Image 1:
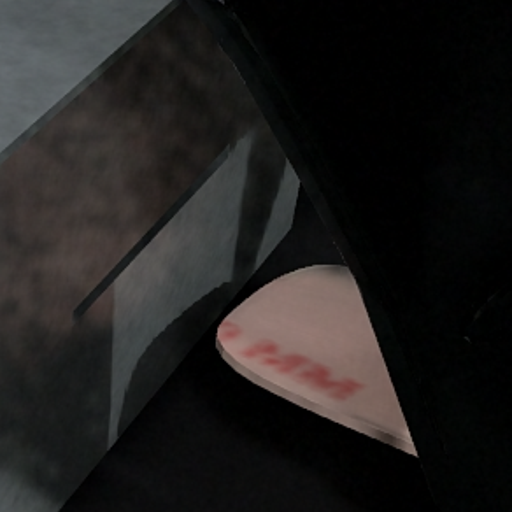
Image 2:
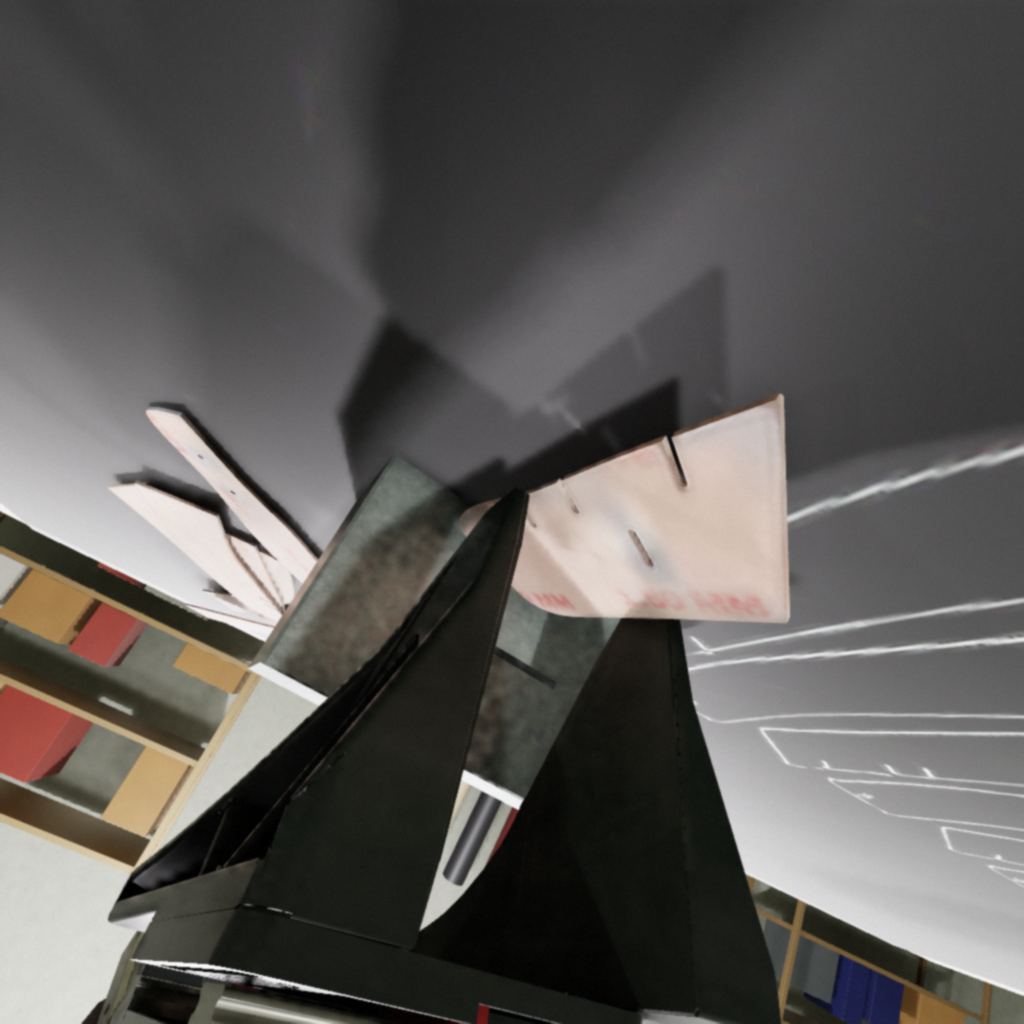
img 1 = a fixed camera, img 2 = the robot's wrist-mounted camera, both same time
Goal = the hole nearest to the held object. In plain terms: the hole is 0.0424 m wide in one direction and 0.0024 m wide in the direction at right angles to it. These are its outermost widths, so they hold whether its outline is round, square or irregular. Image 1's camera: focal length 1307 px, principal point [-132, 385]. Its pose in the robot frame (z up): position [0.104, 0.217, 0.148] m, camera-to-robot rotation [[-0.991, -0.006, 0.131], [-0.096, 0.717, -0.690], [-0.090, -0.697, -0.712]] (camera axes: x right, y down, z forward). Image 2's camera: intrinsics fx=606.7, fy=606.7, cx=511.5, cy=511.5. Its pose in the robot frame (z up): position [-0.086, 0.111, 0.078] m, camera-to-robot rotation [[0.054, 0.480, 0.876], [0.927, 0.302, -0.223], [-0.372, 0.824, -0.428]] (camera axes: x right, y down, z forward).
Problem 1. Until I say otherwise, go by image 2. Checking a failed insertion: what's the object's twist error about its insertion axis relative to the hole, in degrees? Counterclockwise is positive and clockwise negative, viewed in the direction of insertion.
-12°
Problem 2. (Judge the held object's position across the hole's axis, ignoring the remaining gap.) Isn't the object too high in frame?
Yes
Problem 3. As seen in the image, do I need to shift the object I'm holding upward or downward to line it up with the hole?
downward
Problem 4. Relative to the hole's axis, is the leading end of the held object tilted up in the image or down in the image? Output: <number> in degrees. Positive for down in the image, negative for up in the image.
-4
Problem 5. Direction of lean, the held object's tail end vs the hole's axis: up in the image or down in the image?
down
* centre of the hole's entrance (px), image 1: [155, 229]
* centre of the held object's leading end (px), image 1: [248, 301]
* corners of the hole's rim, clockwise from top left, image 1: [229, 143], [227, 158], [72, 326], [72, 311]
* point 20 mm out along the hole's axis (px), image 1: [301, 281]
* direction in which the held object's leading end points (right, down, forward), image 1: [-0.77, -0.36, 0.53]
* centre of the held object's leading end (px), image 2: [498, 569]
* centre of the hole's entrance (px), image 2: [498, 652]
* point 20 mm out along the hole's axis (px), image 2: [529, 648]
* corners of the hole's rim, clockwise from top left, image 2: [440, 612], [556, 682], [553, 689], [436, 619]
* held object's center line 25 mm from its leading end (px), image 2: [540, 559]
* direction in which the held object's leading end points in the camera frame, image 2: [-0.44, 0.19, 0.88]
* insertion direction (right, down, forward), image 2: [-0.44, 0.25, 0.86]
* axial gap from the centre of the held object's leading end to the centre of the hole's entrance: 0.89 cm
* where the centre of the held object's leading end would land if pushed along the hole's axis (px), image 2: [485, 574]
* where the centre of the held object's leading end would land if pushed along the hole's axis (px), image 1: [191, 279]
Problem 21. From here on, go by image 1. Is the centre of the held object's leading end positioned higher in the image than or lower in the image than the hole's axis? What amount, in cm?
0.48 cm lower
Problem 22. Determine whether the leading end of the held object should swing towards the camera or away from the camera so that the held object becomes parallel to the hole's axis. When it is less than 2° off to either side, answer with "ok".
towards
